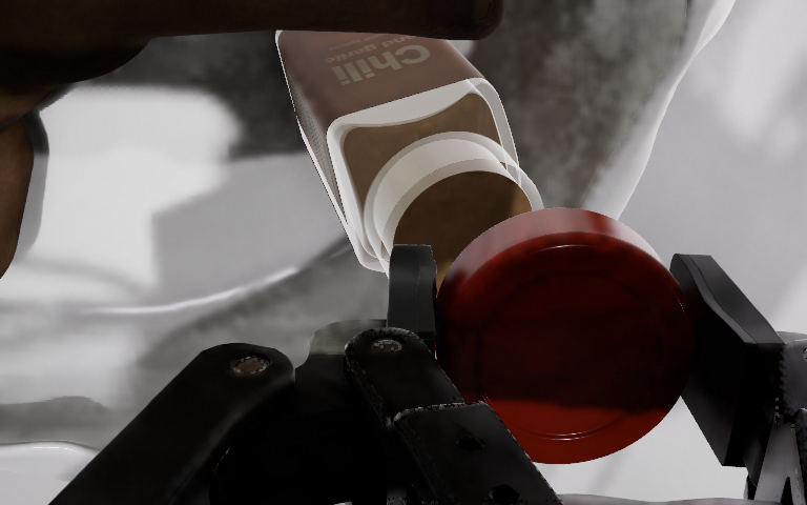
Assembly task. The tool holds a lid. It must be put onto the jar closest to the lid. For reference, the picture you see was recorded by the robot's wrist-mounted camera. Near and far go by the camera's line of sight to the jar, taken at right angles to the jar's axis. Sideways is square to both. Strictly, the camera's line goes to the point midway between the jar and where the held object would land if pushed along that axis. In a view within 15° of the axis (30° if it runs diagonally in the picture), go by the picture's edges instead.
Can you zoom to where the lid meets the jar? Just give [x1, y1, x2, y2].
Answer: [300, 25, 780, 505]
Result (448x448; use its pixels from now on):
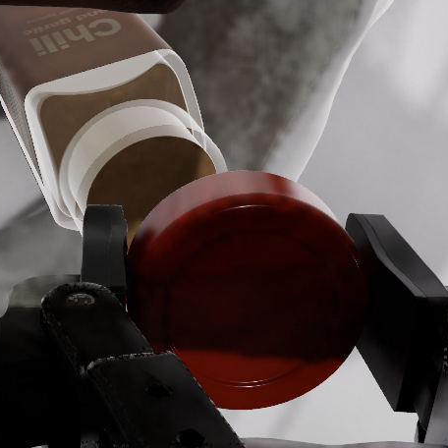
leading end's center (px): (236, 276)
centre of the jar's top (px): (153, 198)
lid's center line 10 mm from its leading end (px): (244, 298)
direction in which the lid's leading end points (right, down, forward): [-0.01, -0.34, 0.94]
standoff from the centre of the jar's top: 38 mm
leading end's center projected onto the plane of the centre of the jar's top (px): (168, 183)

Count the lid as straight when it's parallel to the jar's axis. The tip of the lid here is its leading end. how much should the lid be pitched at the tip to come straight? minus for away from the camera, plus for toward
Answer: +19°

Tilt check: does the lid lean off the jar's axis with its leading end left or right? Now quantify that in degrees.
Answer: 6° right

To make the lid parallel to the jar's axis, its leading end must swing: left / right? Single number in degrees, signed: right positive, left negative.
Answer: -6

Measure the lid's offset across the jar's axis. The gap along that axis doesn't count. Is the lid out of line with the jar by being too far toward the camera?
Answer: Yes

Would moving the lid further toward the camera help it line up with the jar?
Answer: No

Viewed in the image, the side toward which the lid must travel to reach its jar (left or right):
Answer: Left

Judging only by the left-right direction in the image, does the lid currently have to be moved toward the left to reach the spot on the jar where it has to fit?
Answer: Yes
